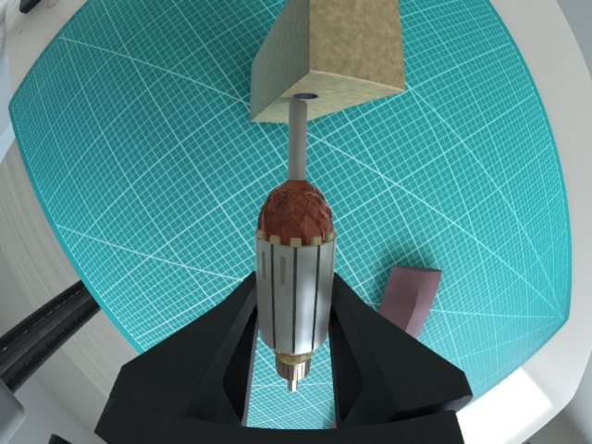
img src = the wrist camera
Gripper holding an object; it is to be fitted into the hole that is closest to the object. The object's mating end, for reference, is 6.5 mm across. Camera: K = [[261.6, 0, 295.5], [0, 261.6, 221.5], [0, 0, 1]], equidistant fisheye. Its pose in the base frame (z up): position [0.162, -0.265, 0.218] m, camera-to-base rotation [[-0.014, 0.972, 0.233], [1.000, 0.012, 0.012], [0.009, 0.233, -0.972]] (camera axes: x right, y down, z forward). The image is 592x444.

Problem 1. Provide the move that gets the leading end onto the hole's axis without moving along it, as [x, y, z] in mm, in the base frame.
[0.0, 2.6, 2.1]
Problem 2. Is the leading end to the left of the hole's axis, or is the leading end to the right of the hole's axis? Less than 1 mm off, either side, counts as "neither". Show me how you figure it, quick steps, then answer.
Leading end at (298, 101), hole at (305, 96)
Gap along the axis ≈ 1.5 mm
Pushed straight in, it lands at (298, 97)
Its miss has a component of 7.5 px left
Scale that way ≈ 2.83 px/mm
Offset = 7.5 / 2.83 = 2.7 mm
=> left
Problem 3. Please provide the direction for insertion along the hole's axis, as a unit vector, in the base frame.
[-1.00, 0.00, 0.00]
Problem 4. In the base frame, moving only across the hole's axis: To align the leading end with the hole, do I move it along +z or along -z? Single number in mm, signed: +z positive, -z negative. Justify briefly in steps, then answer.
Move right ≈ 2.6 mm, along [0.00, 1.00, 0.03]
Move to the far side ≈ -2.0 mm, along [0.00, 0.03, -1.00]
z: 2.6 × 0.03 + -2.0 × -1.0 = 2.1 mm
=> 2.1
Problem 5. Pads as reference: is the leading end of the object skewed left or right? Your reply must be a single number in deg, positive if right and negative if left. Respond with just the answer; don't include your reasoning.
0
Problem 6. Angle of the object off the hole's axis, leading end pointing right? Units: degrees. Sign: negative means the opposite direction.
0
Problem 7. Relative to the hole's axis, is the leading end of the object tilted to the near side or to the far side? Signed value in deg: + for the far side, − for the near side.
-3
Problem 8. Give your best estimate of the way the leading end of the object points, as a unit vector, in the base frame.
[-1.00, 0.00, 0.05]
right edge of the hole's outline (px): (318, 96)
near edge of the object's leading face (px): (298, 99)
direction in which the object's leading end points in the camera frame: [0.02, -0.96, -0.28]
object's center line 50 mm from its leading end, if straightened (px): (296, 237)
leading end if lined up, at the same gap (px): (305, 100)
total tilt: 3°
